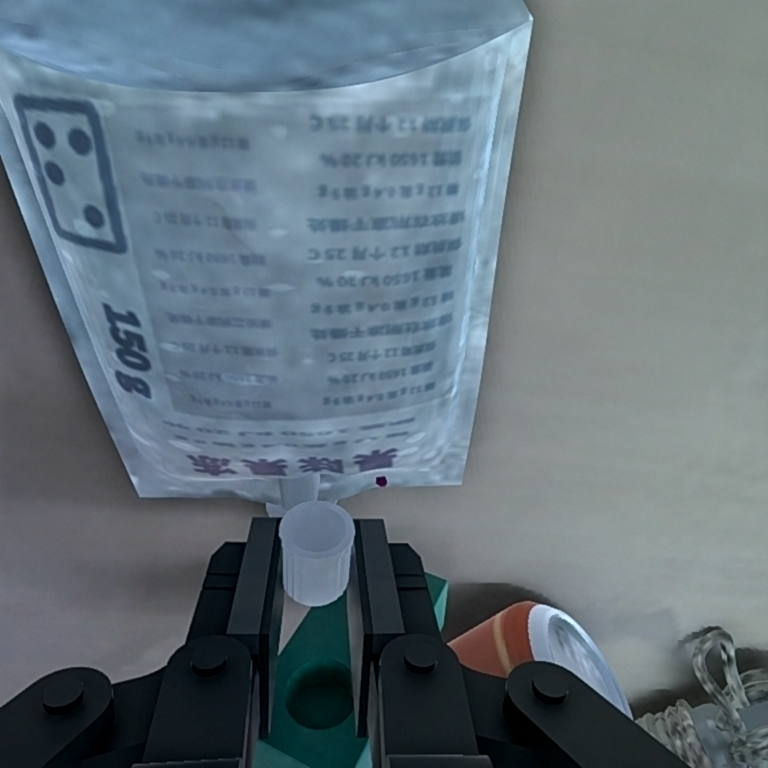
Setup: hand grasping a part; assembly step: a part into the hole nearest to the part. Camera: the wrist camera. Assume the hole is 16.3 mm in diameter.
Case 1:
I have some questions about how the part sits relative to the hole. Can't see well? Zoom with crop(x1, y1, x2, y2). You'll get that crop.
crop(150, 408, 510, 768)
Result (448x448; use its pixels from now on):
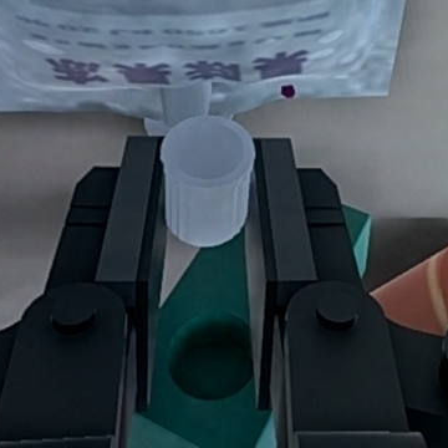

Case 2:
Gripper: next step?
Swing the part's back end 4° left, pivoting on its leading end. Shift the part 10.9 mm toward the camera. Then guide it straight in.
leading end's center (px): (205, 216)
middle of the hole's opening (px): (213, 354)
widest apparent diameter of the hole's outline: 95 px
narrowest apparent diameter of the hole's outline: 87 px
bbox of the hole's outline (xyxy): [166, 311, 259, 400]
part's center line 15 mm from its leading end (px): (207, 158)
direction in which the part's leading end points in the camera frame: [-0.08, 0.80, 0.59]

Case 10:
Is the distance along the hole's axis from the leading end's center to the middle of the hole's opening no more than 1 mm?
no
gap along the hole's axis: 24.4 mm
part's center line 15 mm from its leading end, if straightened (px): (201, 156)
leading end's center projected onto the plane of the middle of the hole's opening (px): (211, 298)
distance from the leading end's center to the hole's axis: 10.9 mm
